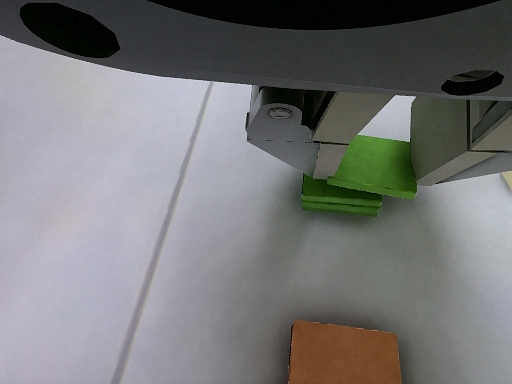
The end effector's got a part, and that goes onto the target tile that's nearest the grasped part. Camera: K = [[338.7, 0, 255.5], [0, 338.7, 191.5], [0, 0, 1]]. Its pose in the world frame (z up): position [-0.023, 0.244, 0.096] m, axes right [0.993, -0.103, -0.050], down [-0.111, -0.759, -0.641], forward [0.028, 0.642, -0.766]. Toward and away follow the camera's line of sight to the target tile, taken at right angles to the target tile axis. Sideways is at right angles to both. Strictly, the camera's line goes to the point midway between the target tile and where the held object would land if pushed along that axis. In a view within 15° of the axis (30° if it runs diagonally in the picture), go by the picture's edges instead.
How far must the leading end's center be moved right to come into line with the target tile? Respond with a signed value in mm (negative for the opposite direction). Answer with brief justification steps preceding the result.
Leading end at (372, 166), target tile at (341, 169)
Gap along the axis ≈ 4.7 mm
Pushed straight on, it lands at (369, 176)
Its miss has a component of 28.9 px right
Scale that way ≈ 3.04 px/mm
Offset = 28.9 / 3.04 = 9.5 mm
Answer: -9.5
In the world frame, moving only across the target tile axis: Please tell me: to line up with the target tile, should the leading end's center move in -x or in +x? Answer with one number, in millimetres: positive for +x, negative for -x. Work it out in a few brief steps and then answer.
Move right ≈ -9.5 mm, along [0.90, -0.44, 0.00]
Move away from the camera ≈ 0.2 mm, along [0.44, 0.90, 0.00]
x: -9.5 × 0.9 + 0.2 × 0.44 = -8.5 mm
Answer: -8.5
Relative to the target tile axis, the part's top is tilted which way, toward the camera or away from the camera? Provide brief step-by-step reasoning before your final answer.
Leading end at (372, 166)
10 mm back along its center line: (378, 141)
If it were straight, that would be at (379, 143)
The difference has a component of 2.3 px away from the camera
At about 2.15 px/mm, that's 2.3 / 2.15 = 1.1 mm
Its top leans asin(1.1 / 10) = 6° that way, so its leading end points toward the camera
Answer: Away
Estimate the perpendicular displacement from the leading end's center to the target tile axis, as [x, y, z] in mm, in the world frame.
[-8.4, 4.4, 0.0]
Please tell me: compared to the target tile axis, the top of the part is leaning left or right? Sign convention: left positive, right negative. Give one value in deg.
2
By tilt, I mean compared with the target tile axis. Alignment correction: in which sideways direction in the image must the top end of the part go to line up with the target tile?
Right
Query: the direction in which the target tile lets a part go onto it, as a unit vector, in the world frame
[0.00, 0.00, -1.00]
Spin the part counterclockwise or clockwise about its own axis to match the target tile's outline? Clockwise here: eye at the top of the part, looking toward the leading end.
Counterclockwise
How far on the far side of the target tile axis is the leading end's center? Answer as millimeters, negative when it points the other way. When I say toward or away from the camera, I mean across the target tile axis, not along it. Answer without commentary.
-0.2
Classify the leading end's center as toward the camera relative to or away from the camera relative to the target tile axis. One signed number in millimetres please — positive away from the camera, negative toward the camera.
-0.2
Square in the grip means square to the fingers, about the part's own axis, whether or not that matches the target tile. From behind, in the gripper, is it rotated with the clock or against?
with
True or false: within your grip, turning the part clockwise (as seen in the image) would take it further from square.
True
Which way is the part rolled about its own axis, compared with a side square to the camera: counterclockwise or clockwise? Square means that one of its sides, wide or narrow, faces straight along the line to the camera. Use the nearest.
Counterclockwise
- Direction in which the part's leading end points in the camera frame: [0.04, 0.72, 0.69]
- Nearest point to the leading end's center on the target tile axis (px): (343, 159)
